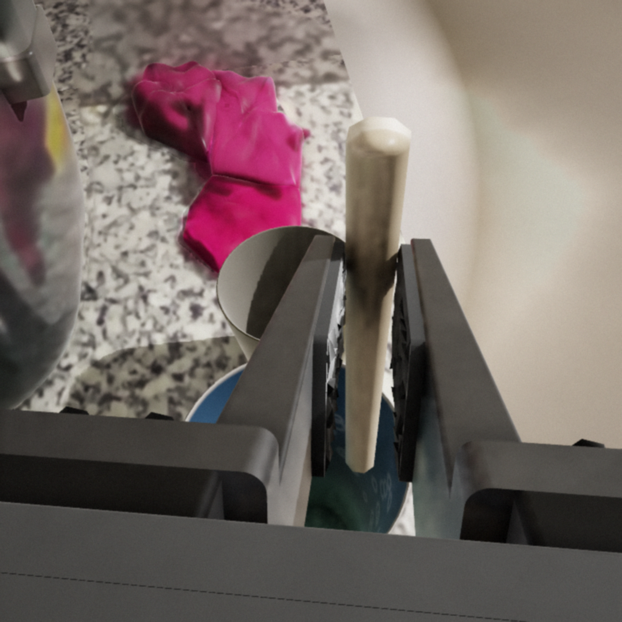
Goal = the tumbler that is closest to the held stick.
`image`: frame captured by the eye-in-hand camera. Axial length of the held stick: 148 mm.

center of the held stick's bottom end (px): (360, 458)
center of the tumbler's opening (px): (291, 456)
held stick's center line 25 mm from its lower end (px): (361, 432)
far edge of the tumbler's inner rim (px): (291, 355)
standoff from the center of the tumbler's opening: 5.3 mm
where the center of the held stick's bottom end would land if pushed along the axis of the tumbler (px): (359, 464)
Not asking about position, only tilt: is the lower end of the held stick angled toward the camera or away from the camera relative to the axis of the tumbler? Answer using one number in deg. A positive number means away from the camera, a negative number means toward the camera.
1.0
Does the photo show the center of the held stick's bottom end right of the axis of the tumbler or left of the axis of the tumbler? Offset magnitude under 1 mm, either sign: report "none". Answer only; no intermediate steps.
right
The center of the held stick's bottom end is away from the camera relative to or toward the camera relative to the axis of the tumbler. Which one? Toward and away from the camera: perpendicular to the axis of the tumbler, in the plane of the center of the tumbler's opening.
toward
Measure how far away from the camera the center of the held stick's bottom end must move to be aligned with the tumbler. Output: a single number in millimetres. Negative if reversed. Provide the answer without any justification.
3.7
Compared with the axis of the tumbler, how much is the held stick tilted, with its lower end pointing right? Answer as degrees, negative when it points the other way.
0.9
